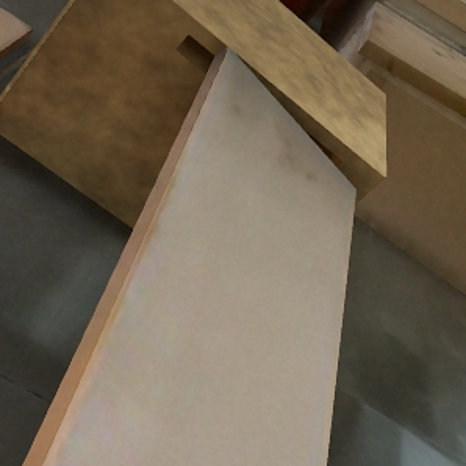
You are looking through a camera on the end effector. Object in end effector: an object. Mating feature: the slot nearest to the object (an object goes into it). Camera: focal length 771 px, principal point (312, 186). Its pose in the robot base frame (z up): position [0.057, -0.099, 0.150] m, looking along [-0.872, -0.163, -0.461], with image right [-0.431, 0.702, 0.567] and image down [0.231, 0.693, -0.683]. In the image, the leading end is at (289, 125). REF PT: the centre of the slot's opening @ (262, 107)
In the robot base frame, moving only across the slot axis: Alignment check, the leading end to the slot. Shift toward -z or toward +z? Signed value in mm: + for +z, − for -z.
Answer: -1

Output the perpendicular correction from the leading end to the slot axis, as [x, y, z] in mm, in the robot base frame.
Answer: [3.6, -7.3, -1.2]
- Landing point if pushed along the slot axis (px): (290, 120)

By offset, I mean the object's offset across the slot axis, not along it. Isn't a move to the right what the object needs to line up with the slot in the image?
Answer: No

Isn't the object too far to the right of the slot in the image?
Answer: Yes
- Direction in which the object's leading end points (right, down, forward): [0.10, -0.56, 0.82]

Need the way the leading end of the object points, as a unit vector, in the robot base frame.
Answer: [-0.89, -0.45, 0.05]
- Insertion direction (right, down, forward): [0.08, -0.51, 0.85]

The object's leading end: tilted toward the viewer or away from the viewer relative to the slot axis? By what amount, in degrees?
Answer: 3° toward
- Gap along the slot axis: 3 mm

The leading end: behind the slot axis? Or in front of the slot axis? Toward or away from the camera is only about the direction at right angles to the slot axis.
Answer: Behind

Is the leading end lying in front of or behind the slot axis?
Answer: Behind

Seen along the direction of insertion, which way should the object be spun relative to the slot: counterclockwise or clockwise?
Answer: It should be spun counterclockwise.
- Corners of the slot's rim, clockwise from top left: (188, 34), (343, 162), (329, 174), (175, 49)
